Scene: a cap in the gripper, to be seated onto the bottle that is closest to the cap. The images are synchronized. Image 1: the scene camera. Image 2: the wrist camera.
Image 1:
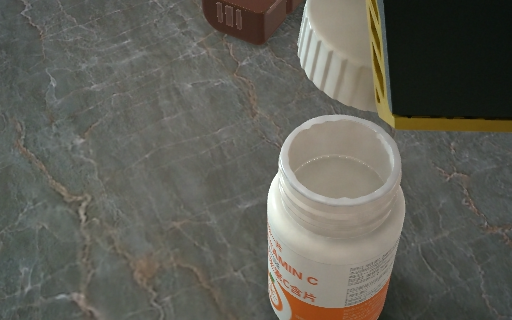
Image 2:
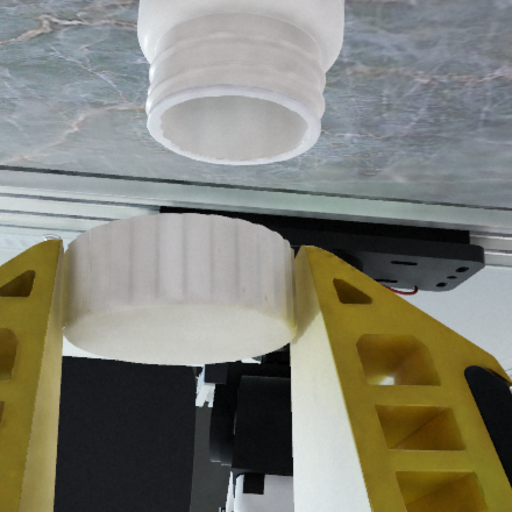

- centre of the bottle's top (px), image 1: (340, 157)
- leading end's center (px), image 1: (373, 55)
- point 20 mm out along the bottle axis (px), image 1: (345, 109)
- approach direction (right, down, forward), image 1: [0.02, 0.65, 0.76]
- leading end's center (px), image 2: (179, 259)
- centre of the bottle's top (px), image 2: (233, 131)
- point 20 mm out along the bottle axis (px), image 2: (227, 223)
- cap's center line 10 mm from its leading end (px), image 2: (179, 312)
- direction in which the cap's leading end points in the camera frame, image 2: [0.00, -0.92, 0.39]
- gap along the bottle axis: 31 mm
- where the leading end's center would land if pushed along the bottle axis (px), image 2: (191, 108)
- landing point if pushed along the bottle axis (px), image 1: (362, 131)

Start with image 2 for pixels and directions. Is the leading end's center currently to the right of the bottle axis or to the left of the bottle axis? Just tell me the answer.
left

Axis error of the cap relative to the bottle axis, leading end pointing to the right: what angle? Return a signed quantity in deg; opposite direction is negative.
-5

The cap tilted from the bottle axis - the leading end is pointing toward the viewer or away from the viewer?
away

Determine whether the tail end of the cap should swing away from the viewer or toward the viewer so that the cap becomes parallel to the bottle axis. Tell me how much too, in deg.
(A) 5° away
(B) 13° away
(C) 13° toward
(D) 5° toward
A

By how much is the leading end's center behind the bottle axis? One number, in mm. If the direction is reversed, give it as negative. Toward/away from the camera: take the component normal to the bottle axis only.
-9

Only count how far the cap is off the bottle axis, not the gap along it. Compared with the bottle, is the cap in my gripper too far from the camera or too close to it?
It's too close to the camera.
